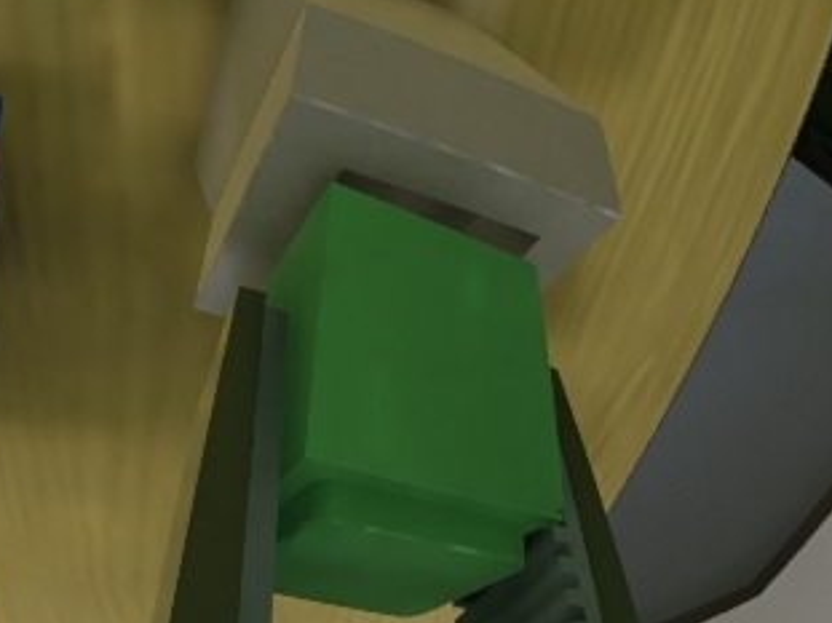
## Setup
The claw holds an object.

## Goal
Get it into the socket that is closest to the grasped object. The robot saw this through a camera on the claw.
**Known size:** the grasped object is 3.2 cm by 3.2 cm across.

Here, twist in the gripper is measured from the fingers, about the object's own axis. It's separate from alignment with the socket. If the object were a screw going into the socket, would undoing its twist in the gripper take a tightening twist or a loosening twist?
It would take a loosening twist of 6 degrees.
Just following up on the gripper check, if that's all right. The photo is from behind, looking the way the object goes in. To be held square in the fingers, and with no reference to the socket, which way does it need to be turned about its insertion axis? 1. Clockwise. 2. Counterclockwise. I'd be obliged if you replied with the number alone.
2
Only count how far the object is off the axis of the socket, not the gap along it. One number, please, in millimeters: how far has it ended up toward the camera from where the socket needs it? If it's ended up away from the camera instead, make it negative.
+9.5 mm
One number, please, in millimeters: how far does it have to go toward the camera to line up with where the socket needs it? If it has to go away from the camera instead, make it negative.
-9.5 mm
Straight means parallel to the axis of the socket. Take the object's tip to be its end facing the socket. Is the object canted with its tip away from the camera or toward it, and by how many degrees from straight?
Tip away from the camera, 4°
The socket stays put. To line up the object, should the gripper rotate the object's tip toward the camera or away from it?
Rotate the tip 4° toward the camera.
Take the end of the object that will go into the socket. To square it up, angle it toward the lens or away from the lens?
Toward the lens
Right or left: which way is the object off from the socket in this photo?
It's off to the left.
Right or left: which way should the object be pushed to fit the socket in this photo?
It should be pushed to the right.
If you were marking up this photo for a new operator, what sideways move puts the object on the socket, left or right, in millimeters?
Right, 2.1 mm
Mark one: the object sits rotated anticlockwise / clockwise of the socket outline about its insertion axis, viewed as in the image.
clockwise
